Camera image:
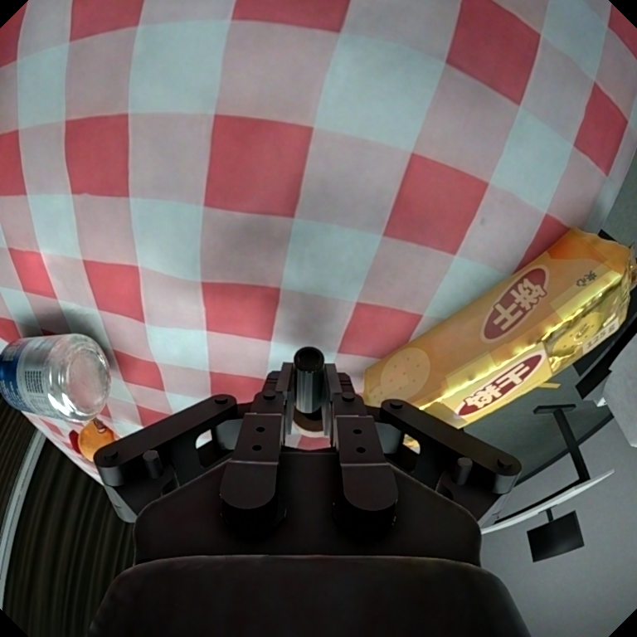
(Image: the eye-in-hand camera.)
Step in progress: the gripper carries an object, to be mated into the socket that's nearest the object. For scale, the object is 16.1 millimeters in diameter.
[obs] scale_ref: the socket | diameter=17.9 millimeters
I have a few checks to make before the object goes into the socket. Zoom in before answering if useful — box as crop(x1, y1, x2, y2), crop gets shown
crop(250, 340, 360, 450)
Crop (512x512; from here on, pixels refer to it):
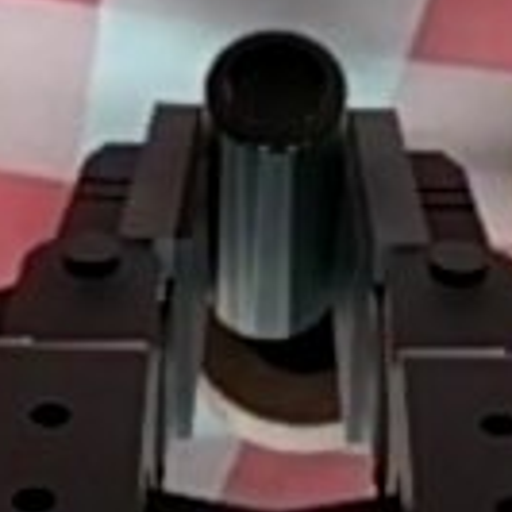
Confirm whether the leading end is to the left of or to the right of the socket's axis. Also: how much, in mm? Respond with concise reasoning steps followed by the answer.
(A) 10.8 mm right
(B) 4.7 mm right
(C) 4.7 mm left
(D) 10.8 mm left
Leading end at [270, 279], socket at [305, 308]
Gap along the axis ≈ 15.2 mm
Pushed straight in, it lands at [269, 312]
Its miss has a component of 35.5 px left
Scale that way ≈ 7.59 px/mm
Offset = 35.5 / 7.59 = 4.7 mm
=> C
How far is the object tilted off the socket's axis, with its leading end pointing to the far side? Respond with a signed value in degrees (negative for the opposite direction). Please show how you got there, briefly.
Leading end at [270, 279]
30 mm back along its center line: [273, 156]
If it were straight, that would be at [273, 195]
The difference has a component of 39.7 px to the far side
At about 9.05 px/mm, that's 39.7 / 9.05 = 4.4 mm
Its back end leans asin(4.4 / 30) = 8° that way, so its leading end points to the near side
=> -8
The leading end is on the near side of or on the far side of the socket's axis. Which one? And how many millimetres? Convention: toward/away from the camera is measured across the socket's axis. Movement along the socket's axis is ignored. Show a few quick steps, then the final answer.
Leading end at [270, 279], socket at [305, 308]
Gap along the axis ≈ 15.2 mm
Pushed straight in, it lands at [269, 312]
Its miss has a component of 7.3 px to the near side
Scale that way ≈ 7.2 px/mm
Offset = 7.3 / 7.2 = 1.0 mm
=> Near side, 1.0 mm
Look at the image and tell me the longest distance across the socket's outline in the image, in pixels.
136 px
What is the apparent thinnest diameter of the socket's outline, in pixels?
128 px
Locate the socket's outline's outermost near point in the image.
[300, 373]
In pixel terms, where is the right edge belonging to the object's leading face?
[336, 284]
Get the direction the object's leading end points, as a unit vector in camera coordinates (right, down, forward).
[-0.04, 0.66, 0.75]
